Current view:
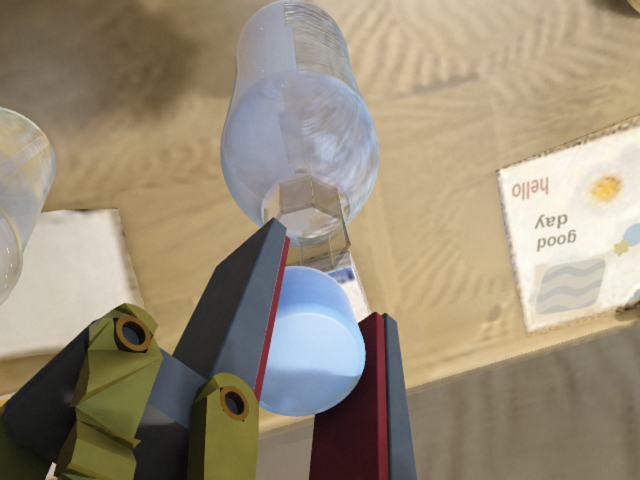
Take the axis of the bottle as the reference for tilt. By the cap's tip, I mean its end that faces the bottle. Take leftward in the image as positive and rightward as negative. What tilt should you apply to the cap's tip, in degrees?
-5°
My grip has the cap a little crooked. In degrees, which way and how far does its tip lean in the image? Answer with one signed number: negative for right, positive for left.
5°
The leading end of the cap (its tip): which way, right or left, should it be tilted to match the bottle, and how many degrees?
Right, 5°
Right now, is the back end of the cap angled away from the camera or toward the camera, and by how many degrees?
Toward the camera, 10 degrees
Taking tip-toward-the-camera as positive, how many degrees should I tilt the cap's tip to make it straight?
10 degrees
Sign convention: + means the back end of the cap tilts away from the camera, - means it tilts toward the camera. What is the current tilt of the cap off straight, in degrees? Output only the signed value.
-10
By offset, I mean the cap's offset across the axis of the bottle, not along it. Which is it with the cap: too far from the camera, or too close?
Too far from the camera, 5 mm.
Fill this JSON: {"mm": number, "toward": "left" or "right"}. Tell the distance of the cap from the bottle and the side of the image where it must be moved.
{"mm": 6, "toward": "right"}
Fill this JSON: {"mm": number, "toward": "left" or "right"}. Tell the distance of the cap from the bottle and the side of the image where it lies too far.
{"mm": 6, "toward": "left"}
